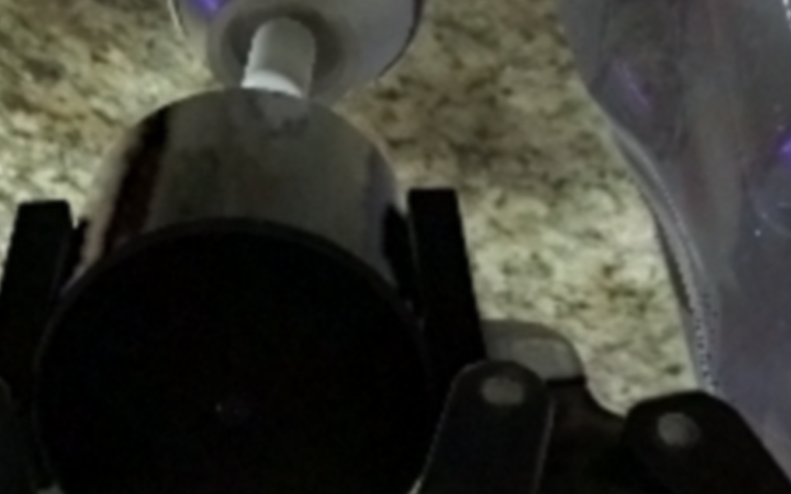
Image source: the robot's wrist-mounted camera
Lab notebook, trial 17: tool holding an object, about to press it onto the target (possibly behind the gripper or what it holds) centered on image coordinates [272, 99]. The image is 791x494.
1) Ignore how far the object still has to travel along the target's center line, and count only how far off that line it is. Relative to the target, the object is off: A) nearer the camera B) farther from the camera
A
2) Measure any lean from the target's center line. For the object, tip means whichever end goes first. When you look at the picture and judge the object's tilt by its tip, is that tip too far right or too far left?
The tip is too far left.
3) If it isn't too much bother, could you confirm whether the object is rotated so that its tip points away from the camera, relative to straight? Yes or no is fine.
Yes
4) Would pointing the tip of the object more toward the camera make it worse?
No
